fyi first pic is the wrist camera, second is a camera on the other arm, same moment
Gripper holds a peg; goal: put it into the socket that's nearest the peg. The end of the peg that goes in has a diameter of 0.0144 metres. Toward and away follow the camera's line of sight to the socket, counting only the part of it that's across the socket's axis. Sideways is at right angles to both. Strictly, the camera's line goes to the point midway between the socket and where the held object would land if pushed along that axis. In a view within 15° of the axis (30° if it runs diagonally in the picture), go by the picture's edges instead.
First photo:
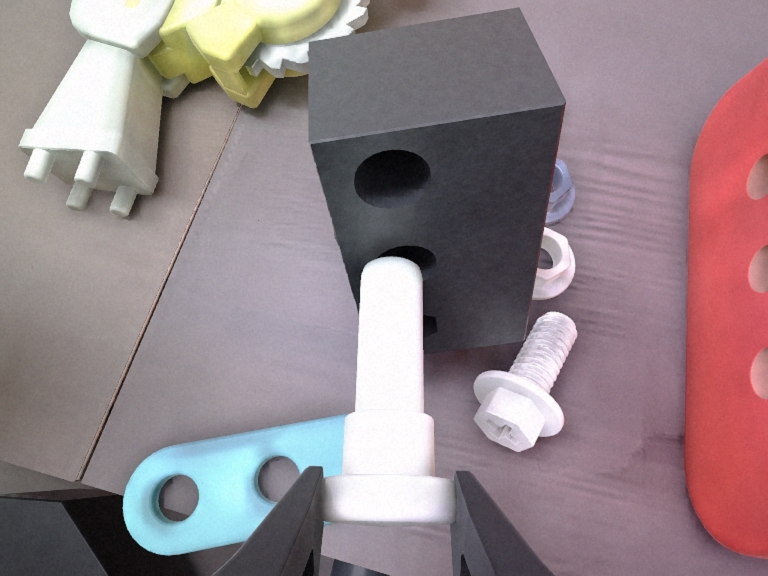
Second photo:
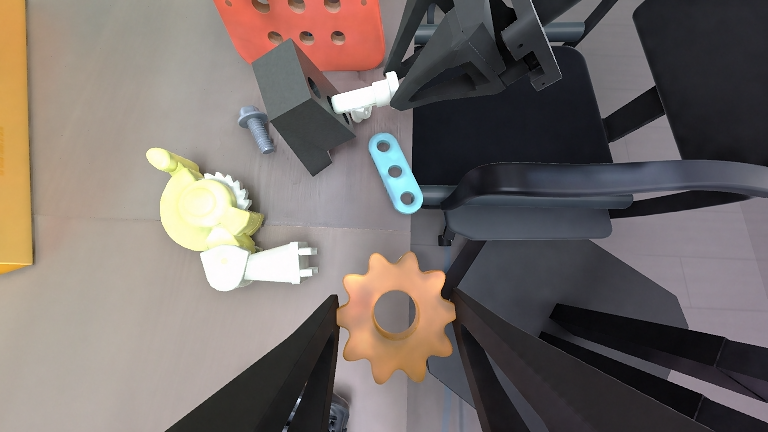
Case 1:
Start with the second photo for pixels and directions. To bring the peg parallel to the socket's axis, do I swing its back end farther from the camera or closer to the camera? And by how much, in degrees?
Closer, 5°
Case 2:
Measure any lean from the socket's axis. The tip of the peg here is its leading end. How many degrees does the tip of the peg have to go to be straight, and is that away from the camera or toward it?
5°, away from the camera
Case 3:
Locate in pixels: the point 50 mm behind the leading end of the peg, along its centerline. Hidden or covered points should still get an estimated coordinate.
(391, 91)
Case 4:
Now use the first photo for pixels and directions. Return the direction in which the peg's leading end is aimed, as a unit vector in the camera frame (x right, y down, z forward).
[0.02, -0.91, 0.42]
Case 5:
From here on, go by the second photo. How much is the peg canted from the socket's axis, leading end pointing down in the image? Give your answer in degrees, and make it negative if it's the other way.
-12
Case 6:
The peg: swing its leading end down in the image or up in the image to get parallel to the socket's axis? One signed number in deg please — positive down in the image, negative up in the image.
+12
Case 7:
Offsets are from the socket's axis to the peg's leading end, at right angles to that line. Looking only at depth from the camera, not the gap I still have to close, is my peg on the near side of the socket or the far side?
It's on the near side.
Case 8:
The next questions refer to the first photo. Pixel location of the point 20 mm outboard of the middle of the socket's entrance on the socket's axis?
(414, 336)
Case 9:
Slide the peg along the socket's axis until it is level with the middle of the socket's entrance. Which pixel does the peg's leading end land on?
(391, 261)
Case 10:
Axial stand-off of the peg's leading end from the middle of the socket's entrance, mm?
1.8 mm
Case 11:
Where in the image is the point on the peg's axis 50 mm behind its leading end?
(388, 491)
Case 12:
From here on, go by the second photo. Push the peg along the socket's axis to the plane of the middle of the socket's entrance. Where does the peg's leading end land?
(331, 106)
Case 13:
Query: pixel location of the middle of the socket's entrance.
(332, 104)
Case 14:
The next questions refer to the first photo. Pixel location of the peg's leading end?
(391, 267)
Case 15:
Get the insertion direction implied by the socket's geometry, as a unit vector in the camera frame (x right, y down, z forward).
[-0.08, -0.79, 0.60]
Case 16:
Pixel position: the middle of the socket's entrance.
(404, 266)
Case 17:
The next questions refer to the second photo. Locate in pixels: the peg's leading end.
(333, 105)
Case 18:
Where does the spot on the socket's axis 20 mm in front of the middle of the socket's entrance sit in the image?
(352, 93)
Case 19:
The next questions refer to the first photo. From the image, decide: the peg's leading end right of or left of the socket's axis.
Left
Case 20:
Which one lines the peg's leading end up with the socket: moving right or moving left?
Right
